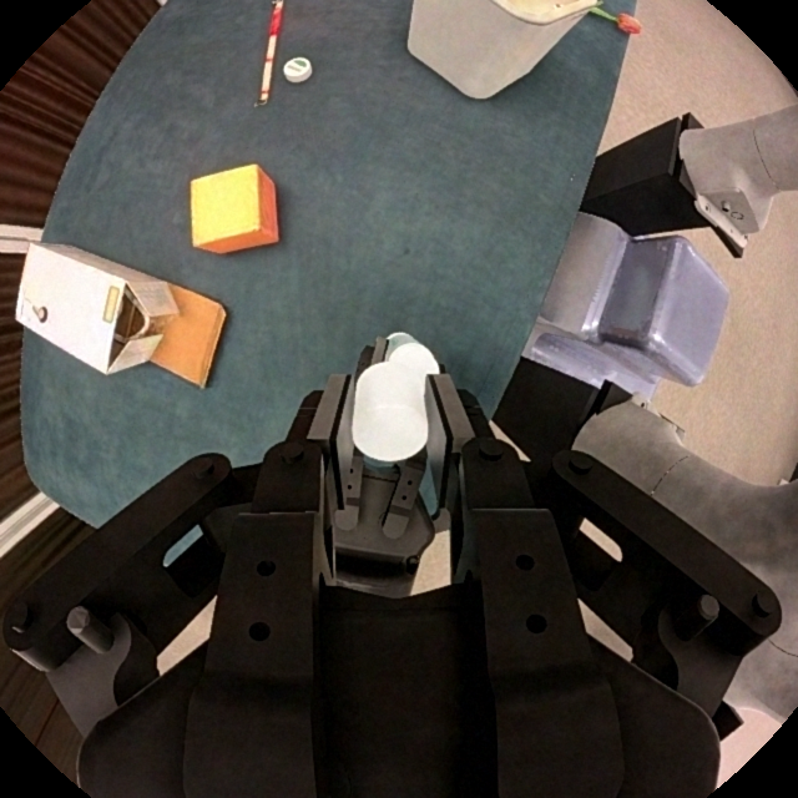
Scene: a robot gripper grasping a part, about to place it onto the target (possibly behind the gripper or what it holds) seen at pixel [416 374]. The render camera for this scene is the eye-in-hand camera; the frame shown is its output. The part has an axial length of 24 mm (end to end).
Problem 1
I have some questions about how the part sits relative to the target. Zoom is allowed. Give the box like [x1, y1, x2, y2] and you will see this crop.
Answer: [260, 300, 450, 490]
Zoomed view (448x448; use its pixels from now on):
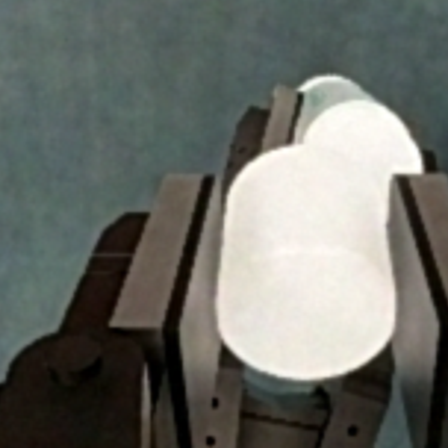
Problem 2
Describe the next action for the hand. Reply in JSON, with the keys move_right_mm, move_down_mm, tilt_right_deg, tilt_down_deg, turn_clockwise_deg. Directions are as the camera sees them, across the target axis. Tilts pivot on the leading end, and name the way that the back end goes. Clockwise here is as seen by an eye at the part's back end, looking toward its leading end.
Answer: {"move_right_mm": 13.1, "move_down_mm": -0.2, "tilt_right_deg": 3, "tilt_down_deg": -21, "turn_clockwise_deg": 0}
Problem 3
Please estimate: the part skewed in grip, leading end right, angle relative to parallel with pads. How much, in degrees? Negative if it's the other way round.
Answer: 0.0
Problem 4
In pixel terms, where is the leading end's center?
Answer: (304, 211)
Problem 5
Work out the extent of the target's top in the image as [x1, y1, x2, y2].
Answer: [312, 119, 422, 227]
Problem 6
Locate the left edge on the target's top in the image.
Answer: (312, 175)
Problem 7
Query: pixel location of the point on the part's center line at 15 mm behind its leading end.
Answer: (305, 275)
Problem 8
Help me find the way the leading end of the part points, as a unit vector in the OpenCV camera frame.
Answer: [-0.03, -0.60, 0.80]
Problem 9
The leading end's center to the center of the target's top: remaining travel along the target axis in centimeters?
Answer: Unclear when looking along the axis: about 2.30 to 3.90 cm. A look from the side would settle it.
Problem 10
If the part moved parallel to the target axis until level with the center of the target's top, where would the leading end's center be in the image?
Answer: (296, 176)
